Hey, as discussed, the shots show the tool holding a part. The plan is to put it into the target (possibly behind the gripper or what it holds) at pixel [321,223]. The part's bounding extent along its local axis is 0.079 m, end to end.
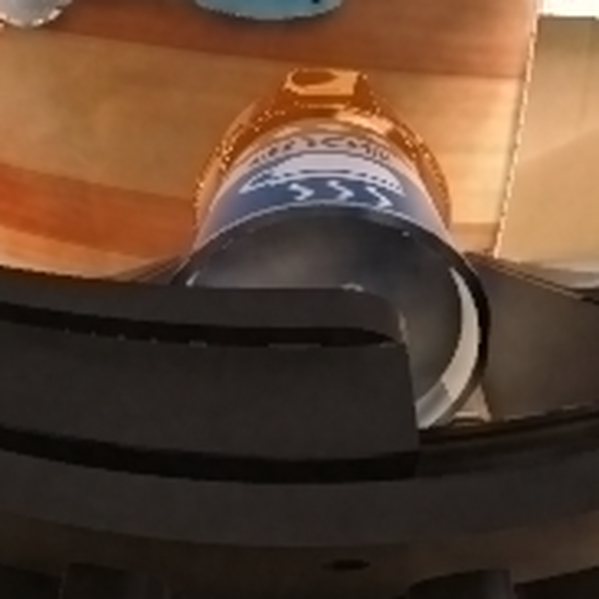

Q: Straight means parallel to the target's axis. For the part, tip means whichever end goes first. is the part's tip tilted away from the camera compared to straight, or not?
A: yes

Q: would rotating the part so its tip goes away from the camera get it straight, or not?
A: no

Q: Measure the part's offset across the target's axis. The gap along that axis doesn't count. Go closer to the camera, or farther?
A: Farther.

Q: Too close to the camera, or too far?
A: Too close.

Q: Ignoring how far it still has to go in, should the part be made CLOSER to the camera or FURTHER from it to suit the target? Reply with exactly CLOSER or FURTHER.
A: FURTHER
